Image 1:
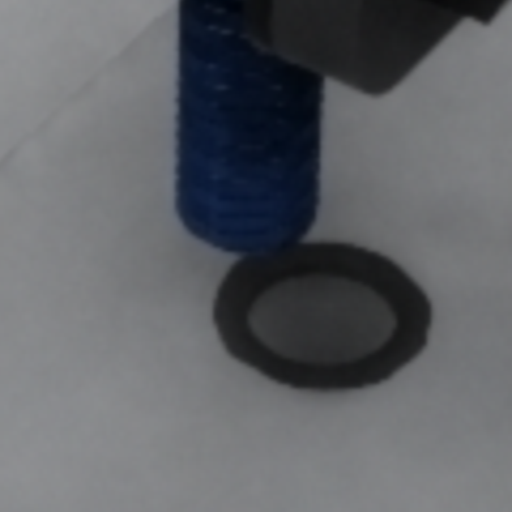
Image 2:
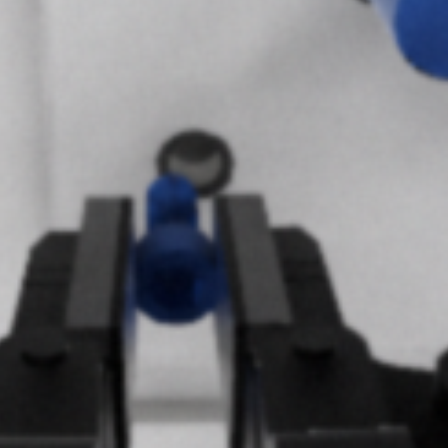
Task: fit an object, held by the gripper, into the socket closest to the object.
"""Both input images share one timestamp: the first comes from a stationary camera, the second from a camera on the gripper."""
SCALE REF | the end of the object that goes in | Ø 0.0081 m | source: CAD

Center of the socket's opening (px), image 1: [321, 313]
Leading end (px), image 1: [246, 212]
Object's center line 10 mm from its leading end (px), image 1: [249, 77]
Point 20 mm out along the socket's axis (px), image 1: [332, 44]
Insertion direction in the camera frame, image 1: [0.01, 0.77, 0.63]
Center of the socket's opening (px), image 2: [195, 165]
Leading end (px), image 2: [171, 196]
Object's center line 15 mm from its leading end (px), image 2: [172, 242]
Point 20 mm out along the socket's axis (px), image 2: [198, 220]
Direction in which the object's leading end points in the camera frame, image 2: [0.00, -0.24, 0.97]
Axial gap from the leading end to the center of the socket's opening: 7.4 mm
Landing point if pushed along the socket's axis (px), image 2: [171, 176]
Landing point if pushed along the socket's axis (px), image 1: [245, 307]
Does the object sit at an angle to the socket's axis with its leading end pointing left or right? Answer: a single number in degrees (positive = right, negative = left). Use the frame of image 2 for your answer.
-1
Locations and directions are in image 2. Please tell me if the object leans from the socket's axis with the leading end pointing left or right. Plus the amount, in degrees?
Left, 1°
